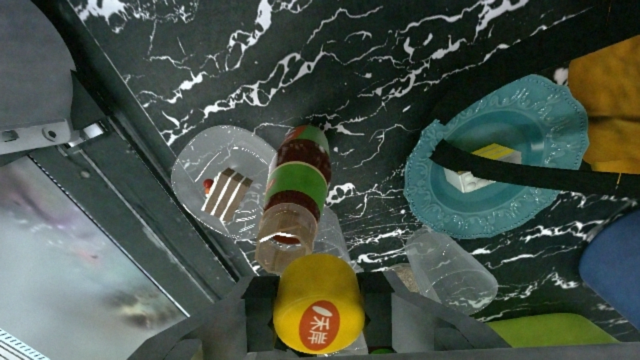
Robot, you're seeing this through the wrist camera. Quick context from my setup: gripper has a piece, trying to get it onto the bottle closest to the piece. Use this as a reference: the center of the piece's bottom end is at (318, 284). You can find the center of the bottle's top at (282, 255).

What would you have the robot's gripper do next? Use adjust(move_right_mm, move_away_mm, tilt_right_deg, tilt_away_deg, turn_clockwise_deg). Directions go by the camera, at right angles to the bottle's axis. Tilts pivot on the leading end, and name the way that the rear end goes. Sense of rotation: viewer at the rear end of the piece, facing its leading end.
adjust(-16.2, -3.2, -1, 5, 0)
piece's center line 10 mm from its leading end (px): (319, 307)
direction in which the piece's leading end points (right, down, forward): [-0.02, -0.34, 0.94]
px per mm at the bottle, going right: 2.3
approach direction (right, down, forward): [0.00, -0.41, 0.91]
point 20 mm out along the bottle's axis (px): (273, 296)
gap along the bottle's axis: 11 mm
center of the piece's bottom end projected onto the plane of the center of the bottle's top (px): (318, 263)
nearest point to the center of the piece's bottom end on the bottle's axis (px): (278, 275)
